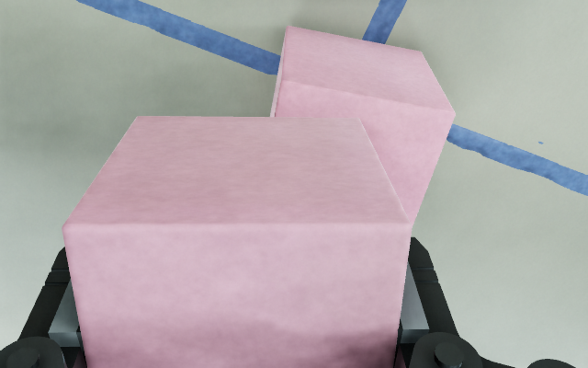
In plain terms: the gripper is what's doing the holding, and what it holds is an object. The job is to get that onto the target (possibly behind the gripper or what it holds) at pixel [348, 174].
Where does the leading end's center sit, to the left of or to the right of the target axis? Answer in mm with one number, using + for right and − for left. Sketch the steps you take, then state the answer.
Leading end at (250, 211), target at (348, 174)
Gap along the axis ≈ 35.1 mm
Pushed straight on, it lands at (259, 152)
Its miss has a component of 89.0 px left
Scale that way ≈ 2.9 px/mm
Offset = 89.0 / 2.9 = 30.7 mm
So: -30.7
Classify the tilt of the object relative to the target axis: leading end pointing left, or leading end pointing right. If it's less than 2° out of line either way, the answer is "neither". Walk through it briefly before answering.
Leading end at (250, 211)
50 mm back along its center line: (244, 329)
If it were straight, that would be at (229, 351)
The difference has a component of 15.8 px right
At about 4.87 px/mm, that's 15.8 / 4.87 = 3.2 mm
Its tail end leans asin(3.2 / 50) = 4° that way, so its leading end points left
So: Left
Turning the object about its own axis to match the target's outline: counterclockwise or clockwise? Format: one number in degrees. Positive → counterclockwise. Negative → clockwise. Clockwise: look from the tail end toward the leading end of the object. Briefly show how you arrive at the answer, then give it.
Across its leading end, its midline runs from (146, 211) to (352, 211)
Matched to the target, that would run from (146, 196) to (350, 226)
So it's rolled about 9° counterclockwise
So: -9
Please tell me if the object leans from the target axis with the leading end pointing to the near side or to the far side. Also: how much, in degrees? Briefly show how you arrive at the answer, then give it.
If it were straight, the object would be seen about 36° from end-on
It's seen about 28° from end-on
Its tail end leans 36 - 28 = 8° to the near side, so its leading end points to the far side
So: Far side, 8°
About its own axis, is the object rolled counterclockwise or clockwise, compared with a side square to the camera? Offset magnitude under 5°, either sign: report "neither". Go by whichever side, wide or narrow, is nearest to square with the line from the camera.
neither
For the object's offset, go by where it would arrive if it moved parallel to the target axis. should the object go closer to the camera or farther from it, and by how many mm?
farther from the camera, 8.9 mm
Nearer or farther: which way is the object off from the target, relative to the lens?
Nearer
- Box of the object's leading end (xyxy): [135, 114, 360, 294]
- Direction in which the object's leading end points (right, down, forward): [-0.05, -0.43, 0.90]
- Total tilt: 8°
